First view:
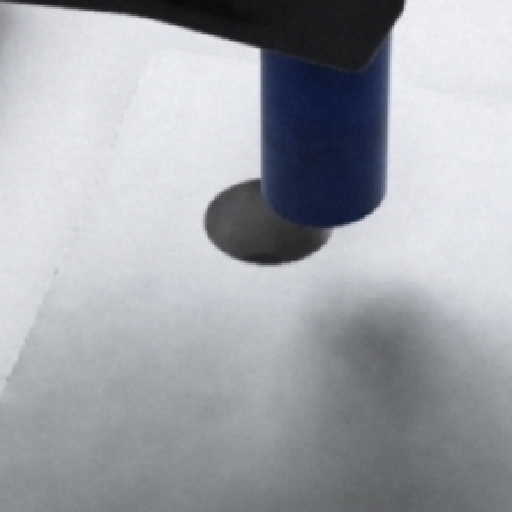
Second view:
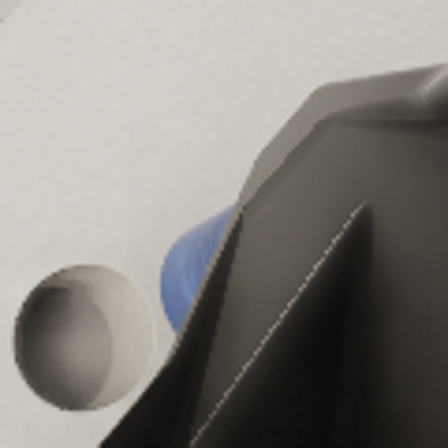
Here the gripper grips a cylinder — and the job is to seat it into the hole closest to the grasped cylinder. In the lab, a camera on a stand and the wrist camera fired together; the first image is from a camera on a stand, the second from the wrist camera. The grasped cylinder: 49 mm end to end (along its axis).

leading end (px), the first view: (323, 189)
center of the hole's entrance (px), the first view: (269, 220)
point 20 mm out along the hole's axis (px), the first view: (268, 102)
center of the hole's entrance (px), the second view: (87, 336)
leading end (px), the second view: (222, 291)
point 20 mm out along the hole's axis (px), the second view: (149, 309)
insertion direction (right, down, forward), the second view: [-0.55, 0.32, 0.77]
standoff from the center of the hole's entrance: 14 mm
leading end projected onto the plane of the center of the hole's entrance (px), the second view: (176, 310)
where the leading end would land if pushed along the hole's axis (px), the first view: (323, 268)
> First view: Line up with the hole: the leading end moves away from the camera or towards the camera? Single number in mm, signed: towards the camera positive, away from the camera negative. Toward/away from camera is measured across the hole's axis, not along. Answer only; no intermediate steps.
-9
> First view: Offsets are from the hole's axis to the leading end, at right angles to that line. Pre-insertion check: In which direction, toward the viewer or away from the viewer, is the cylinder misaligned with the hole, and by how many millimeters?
Toward the viewer, 9 mm
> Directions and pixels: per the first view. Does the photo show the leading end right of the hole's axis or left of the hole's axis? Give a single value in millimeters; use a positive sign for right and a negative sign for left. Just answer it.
+7
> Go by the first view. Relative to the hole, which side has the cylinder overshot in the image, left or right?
Right
